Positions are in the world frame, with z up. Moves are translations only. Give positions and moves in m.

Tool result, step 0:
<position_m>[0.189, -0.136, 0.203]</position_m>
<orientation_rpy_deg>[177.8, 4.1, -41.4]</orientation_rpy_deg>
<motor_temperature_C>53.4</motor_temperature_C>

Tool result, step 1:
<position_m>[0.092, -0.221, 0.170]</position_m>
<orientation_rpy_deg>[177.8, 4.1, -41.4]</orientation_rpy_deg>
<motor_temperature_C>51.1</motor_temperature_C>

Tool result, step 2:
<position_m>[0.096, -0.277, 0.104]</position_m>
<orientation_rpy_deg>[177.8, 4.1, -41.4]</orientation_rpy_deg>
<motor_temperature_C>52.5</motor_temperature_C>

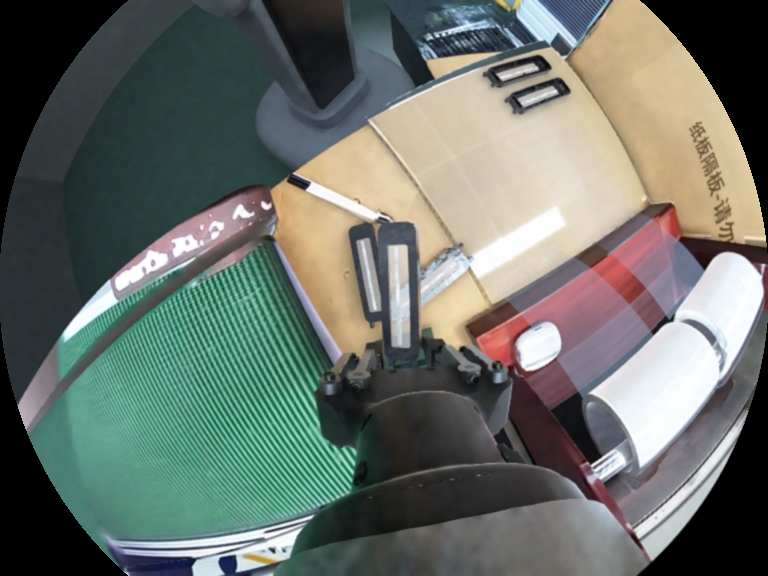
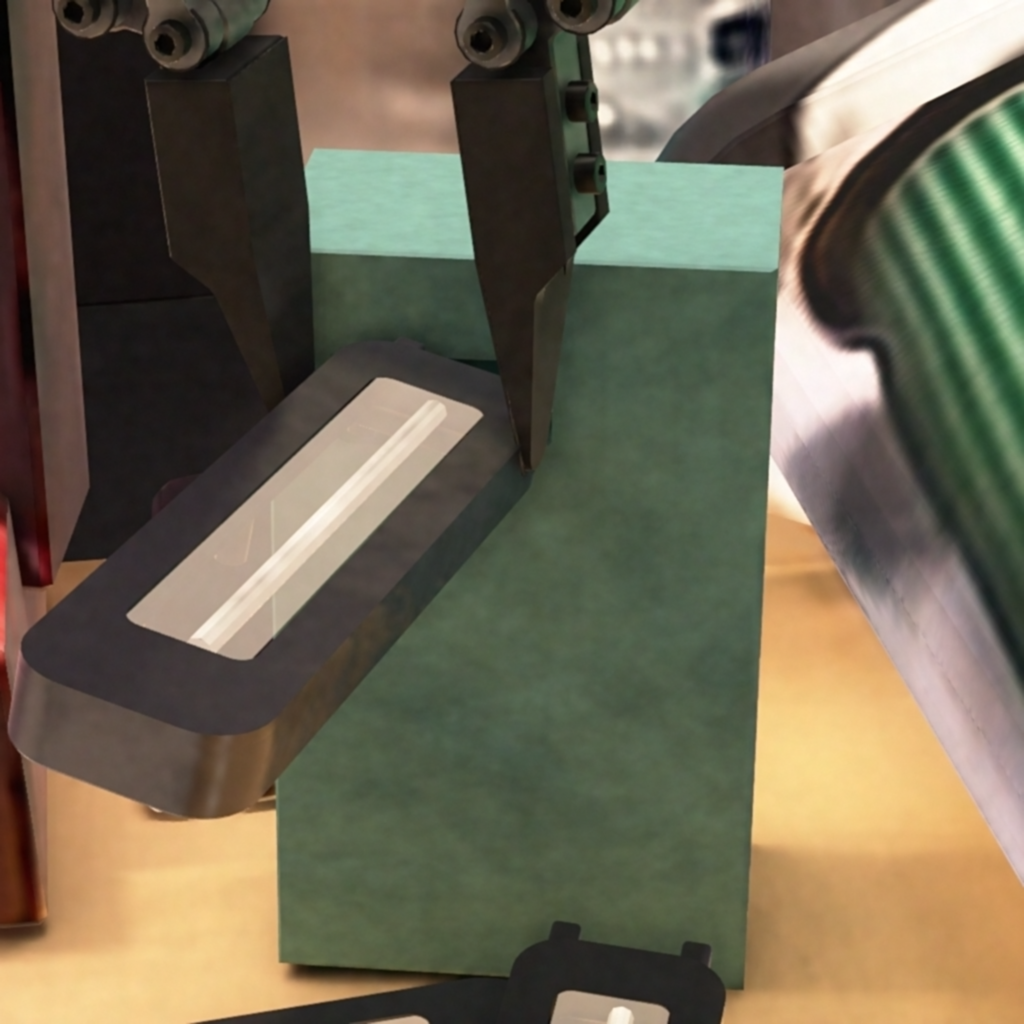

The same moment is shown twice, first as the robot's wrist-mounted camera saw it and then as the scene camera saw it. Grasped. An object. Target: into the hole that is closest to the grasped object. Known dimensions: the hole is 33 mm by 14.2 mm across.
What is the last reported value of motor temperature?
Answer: 52.5 C
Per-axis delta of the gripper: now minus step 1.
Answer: [0.004, -0.056, -0.066]
